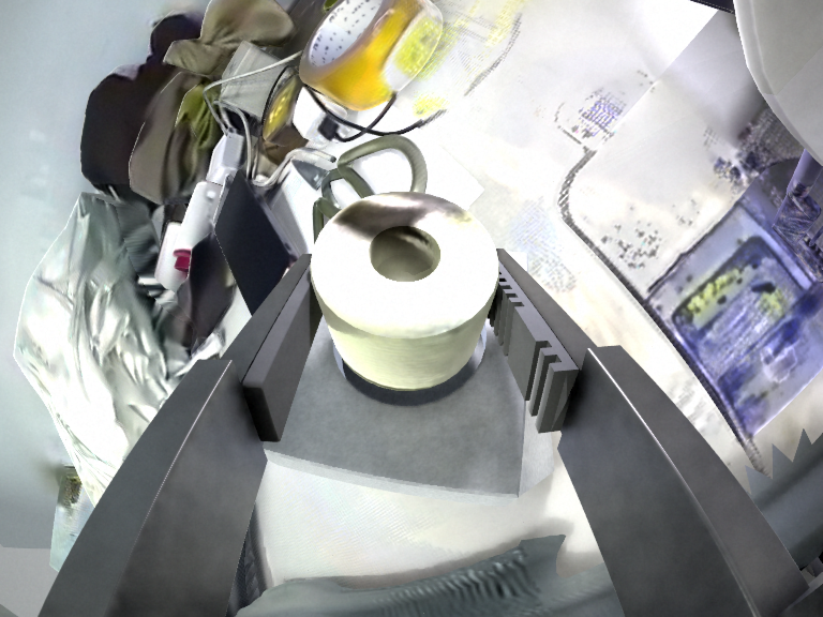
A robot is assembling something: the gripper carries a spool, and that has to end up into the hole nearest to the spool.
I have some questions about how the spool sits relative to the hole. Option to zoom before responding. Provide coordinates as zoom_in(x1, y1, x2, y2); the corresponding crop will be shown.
zoom_in(280, 170, 540, 430)
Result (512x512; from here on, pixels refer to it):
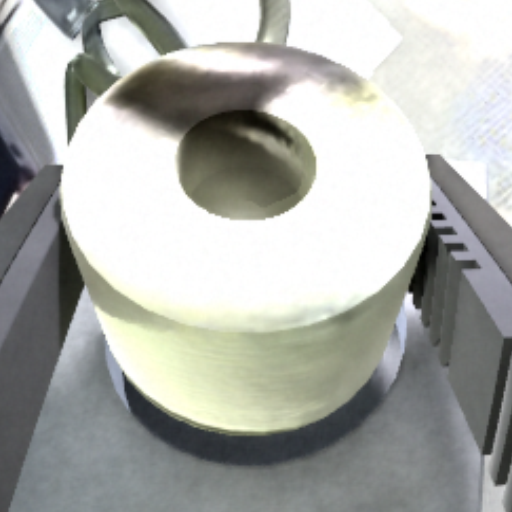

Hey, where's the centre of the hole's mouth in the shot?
[252, 319]

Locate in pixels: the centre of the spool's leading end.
[247, 298]

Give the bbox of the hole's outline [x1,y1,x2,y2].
[105, 200, 406, 466]

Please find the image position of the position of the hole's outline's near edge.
[282, 463]

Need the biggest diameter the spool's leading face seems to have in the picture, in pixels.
288 px

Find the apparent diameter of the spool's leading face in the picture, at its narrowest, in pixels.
254 px

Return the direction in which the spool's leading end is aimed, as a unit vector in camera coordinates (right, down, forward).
[-0.01, 0.53, 0.85]

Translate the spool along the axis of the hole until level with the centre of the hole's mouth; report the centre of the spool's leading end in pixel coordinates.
[251, 318]

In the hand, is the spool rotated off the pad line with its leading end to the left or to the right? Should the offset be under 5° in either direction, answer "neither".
neither

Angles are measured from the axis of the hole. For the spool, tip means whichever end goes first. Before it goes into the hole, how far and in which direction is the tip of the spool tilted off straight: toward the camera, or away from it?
4.4° away from the camera

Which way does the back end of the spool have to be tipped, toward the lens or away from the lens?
Away from the lens

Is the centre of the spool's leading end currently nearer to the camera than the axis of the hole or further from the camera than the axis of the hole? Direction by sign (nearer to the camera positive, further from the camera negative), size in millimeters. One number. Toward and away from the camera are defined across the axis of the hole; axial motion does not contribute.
0

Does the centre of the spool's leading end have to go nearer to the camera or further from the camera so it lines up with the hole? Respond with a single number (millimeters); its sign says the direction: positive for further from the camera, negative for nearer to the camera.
0

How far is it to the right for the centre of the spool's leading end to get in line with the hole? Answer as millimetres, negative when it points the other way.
0

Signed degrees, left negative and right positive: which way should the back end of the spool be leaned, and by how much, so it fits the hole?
-5.4°

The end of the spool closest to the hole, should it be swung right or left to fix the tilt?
It should be swung right.

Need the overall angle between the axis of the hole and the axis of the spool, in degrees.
7.0°
